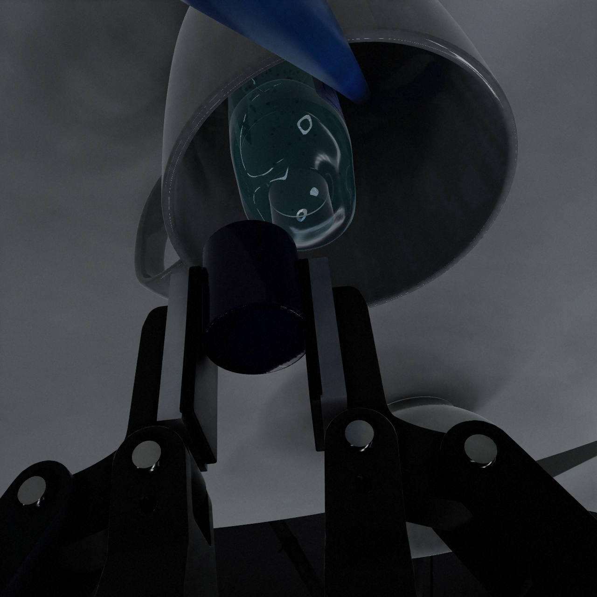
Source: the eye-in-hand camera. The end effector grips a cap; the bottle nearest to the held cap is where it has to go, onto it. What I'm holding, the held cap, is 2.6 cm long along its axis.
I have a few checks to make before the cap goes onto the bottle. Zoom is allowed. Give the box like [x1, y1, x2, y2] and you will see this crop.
[100, 130, 390, 420]
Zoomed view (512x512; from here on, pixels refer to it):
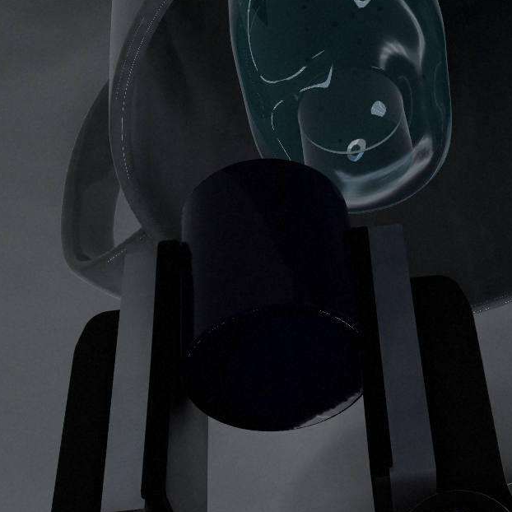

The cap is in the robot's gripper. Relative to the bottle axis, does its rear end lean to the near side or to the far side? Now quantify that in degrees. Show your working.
Leading end at x=264, y=222
20 mm back along its center line: x=276, y=334
If it were straight, that would be at x=276, y=340
The difference has a component of 5.4 px to the near side
At about 5.14 px/mm, that's 5.4 / 5.14 = 1.1 mm
Its rear end leans asin(1.1 / 20) = 3° that way, so its leading end points to the far side
Answer: near side, 3 deg

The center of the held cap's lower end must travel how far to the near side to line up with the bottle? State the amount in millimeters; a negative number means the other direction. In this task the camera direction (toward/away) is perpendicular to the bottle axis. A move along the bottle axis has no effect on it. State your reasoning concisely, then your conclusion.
Leading end at x=264, y=222, bottle at x=350, y=111
Gap along the axis ≈ 17.6 mm
Pushed straight on, it lands at x=256, y=136
Its miss has a component of 11.5 px to the far side
Scale that way ≈ 5.38 px/mm
Offset = 11.5 / 5.38 = 2.1 mm
Answer: 2.1

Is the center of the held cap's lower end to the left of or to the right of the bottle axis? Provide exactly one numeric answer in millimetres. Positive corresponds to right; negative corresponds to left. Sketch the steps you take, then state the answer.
Leading end at x=264, y=222, bottle at x=350, y=111
Gap along the axis ≈ 17.6 mm
Pushed straight on, it lands at x=256, y=136
Its miss has a component of 96.3 px left
Scale that way ≈ 6.94 px/mm
Offset = 96.3 / 6.94 = 13.9 mm
Answer: -13.9

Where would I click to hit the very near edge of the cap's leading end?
x=252, y=157

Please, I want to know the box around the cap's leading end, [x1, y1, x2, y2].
[180, 156, 347, 281]

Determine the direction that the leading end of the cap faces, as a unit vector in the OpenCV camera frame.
[-0.13, -0.72, 0.68]

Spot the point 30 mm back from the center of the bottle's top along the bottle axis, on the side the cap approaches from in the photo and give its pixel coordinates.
x=379, y=265

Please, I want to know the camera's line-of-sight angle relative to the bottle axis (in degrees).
40 deg
